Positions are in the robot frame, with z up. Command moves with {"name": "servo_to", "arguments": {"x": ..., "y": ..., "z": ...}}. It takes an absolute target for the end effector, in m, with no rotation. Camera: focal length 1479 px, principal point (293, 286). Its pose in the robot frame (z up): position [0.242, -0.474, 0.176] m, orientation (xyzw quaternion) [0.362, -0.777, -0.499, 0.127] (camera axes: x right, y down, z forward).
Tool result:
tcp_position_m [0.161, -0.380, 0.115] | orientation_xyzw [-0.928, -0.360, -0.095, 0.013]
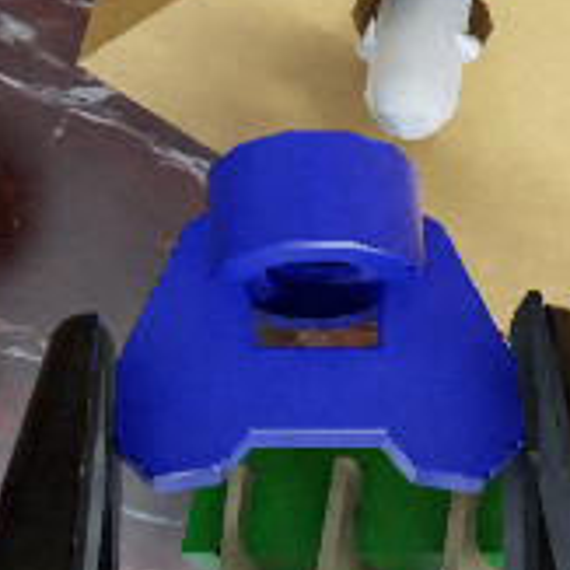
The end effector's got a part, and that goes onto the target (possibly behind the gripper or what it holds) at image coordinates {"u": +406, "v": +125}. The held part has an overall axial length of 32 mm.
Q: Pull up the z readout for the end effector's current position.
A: 0.115 m
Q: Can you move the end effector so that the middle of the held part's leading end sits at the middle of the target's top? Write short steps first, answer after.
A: Now at [0.161, -0.380, 0.115]
Move by [-0.004, -0.008, -0.006]
x: 0.161 - 0.004 = 0.157
y: -0.380 - 0.008 = -0.388
z: 0.115 - 0.006 = 0.109
=> {"name": "servo_to", "arguments": {"x": 0.157, "y": -0.388, "z": 0.109}}
